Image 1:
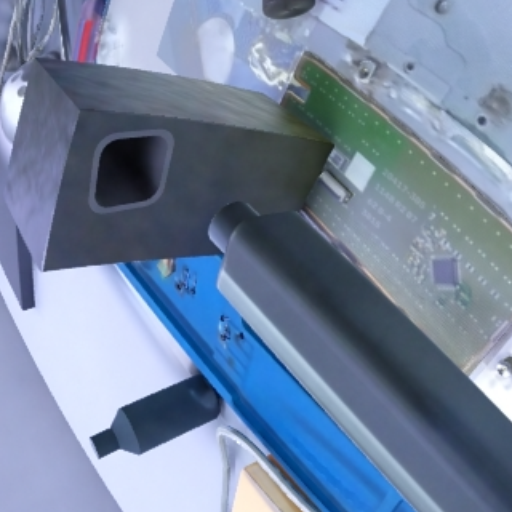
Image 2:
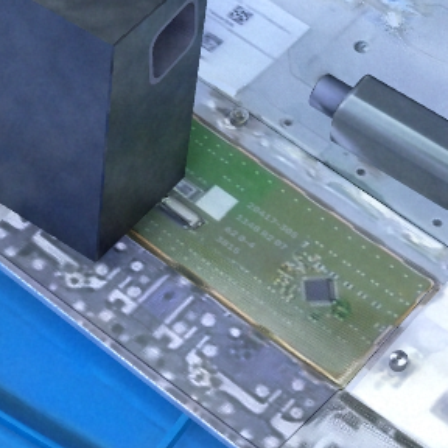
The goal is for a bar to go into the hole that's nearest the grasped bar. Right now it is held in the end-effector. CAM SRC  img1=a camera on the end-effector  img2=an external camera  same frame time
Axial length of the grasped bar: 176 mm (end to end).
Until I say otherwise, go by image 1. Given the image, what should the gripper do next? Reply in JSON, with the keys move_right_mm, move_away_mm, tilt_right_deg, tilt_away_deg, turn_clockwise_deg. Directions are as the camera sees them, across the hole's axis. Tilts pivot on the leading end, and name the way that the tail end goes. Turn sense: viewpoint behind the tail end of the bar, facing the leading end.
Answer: {"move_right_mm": -8.0, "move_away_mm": 5.7, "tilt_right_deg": 0, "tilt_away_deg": -2, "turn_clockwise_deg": 0}
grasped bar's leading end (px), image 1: (229, 221)
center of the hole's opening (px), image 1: (131, 171)
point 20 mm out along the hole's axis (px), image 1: (166, 212)
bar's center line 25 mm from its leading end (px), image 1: (309, 304)
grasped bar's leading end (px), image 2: (318, 89)
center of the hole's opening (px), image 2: (173, 40)
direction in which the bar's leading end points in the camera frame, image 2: [-0.77, -0.52, 0.37]
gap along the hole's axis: 39.7 mm
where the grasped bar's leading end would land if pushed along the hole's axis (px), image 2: (195, 21)
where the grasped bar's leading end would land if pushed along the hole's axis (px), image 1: (144, 135)
